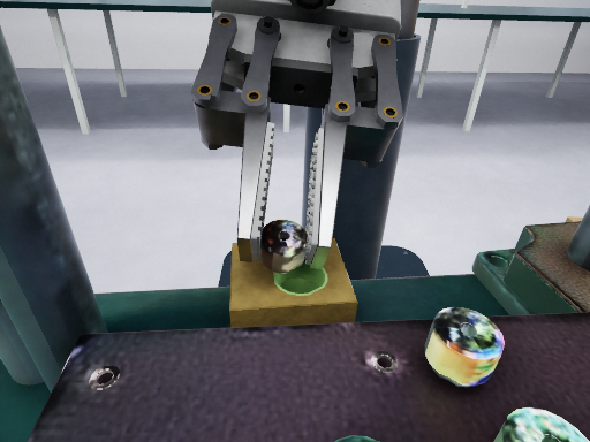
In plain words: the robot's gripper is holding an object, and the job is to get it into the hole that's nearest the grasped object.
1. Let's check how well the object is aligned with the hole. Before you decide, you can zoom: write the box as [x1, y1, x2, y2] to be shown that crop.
[200, 170, 360, 330]
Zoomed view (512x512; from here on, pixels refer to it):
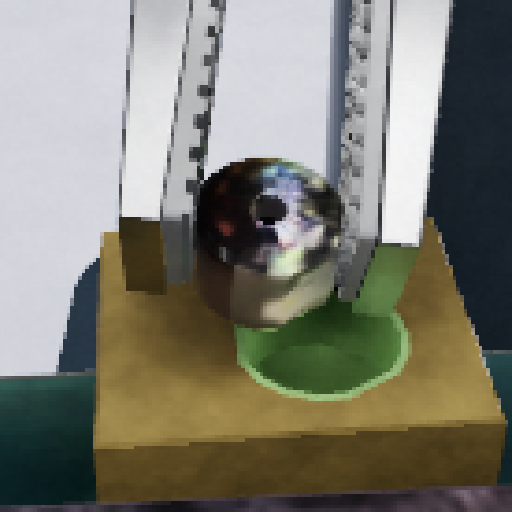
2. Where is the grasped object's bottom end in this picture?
x=260, y=288
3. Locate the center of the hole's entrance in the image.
x=320, y=338
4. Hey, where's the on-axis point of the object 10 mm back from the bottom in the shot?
x=265, y=242
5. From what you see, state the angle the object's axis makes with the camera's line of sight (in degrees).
36
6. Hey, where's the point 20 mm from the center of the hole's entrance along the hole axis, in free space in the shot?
x=326, y=213
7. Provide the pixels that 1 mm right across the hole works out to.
7.7
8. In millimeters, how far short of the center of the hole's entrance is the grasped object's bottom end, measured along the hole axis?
4.0 mm
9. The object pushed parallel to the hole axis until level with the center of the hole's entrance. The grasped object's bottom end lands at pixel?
x=259, y=312
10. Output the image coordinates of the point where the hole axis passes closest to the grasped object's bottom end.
x=322, y=314
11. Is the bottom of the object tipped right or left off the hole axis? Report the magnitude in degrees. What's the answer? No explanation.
4° left
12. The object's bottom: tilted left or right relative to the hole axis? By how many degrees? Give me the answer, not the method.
4° left
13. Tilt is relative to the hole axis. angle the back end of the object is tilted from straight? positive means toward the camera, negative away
+16°
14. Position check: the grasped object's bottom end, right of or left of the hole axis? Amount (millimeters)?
8.2 mm left
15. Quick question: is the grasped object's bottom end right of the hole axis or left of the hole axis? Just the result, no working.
left
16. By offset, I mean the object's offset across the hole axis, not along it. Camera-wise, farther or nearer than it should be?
Farther
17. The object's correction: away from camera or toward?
Toward the camera.
